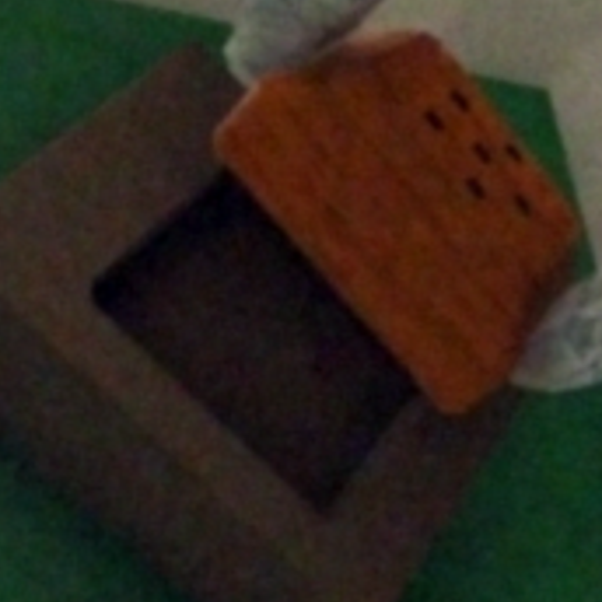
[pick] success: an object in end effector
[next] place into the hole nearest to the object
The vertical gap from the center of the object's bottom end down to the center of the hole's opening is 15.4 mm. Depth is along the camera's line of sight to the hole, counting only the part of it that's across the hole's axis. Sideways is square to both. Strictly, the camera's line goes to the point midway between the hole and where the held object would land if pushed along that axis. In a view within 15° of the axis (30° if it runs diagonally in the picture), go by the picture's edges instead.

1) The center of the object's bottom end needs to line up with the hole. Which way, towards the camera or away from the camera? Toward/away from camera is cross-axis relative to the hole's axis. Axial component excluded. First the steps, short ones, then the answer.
Leading end at (384, 242), hole at (290, 333)
Gap along the axis ≈ 15.4 mm
Pushed straight in, it lands at (328, 289)
Its miss has a component of 56.9 px away from the camera
Scale that way ≈ 5.45 px/mm
Offset = 56.9 / 5.45 = 10.4 mm
Final answer: towards

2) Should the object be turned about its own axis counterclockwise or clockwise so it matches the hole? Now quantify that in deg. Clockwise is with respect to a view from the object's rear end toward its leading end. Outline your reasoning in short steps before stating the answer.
Across its leading end, its midline runs from (273, 111) to (486, 362)
Matched to the hole, that would run from (266, 116) to (490, 356)
So it's rolled about 5° clockwise
Final answer: counterclockwise, 5°

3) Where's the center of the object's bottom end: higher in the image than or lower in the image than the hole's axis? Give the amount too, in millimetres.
higher, 1.3 mm

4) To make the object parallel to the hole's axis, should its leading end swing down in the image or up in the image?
up

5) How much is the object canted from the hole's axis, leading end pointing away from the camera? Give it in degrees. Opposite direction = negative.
-15

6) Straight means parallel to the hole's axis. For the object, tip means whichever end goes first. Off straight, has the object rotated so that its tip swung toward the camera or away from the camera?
Toward the camera

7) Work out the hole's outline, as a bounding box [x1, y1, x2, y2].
[80, 144, 455, 531]

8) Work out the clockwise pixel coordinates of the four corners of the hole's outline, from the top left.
(80, 291), (245, 144), (455, 366), (337, 531)

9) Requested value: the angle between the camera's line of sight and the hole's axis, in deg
37°

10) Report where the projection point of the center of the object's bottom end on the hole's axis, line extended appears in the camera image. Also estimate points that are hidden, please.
(345, 287)
